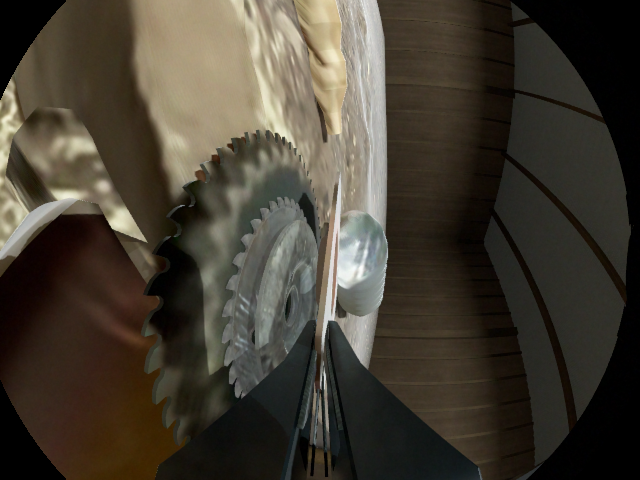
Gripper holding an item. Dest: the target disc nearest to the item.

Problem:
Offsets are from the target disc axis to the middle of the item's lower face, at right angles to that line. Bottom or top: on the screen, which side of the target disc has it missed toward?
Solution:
top
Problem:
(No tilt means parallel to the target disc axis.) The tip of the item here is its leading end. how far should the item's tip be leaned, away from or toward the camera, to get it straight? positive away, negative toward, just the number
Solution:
+7°
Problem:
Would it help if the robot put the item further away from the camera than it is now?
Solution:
No
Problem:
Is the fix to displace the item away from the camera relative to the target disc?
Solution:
No
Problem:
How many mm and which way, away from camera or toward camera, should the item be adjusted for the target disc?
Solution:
13 mm toward the camera.
